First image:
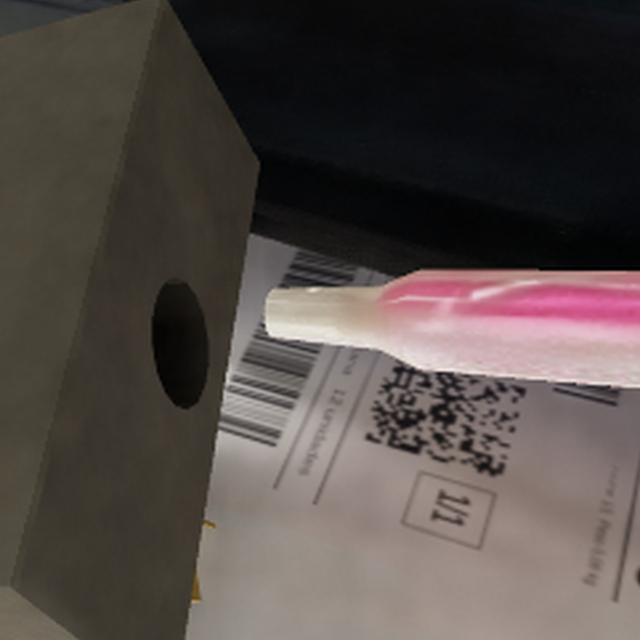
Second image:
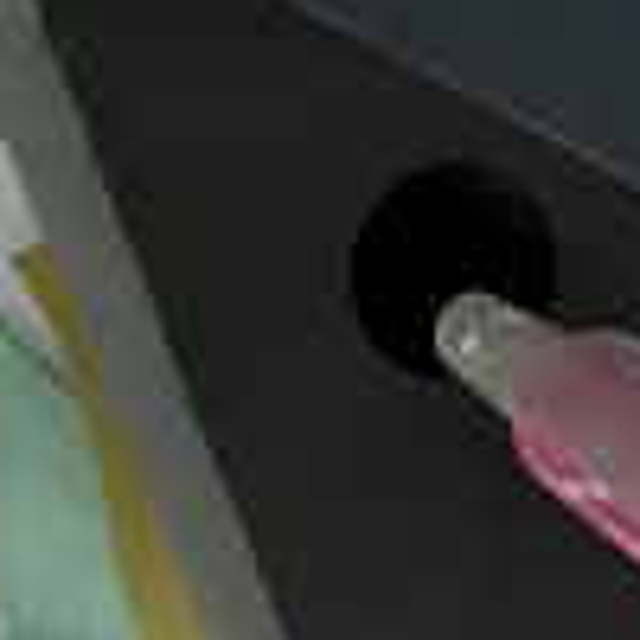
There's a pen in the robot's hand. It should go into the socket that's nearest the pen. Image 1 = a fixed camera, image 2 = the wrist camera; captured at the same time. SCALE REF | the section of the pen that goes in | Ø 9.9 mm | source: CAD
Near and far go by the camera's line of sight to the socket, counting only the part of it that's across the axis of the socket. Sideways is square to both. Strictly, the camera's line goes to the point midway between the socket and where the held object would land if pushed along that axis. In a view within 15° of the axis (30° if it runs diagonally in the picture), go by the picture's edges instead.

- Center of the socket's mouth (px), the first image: (181, 343)
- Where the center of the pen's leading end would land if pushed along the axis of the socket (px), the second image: (401, 291)
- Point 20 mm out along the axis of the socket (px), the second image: (577, 333)
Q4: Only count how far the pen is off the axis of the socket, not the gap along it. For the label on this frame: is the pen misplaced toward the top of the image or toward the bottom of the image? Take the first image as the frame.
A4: Top
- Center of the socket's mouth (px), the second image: (455, 271)
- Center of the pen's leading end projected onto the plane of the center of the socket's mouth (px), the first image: (167, 321)
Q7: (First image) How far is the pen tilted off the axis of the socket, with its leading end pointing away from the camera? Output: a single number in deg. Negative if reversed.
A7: 2
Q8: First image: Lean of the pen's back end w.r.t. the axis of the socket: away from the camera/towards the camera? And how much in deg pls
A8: 2° towards
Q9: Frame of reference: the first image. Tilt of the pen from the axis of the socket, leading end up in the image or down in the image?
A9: Up
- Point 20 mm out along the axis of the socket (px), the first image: (353, 331)
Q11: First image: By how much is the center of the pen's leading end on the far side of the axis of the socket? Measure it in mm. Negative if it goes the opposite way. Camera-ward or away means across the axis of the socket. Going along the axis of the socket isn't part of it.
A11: -3.2
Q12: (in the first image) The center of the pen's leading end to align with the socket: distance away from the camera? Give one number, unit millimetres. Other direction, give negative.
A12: 3.2
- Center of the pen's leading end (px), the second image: (472, 330)
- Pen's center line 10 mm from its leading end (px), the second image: (546, 381)
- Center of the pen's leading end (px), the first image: (274, 313)
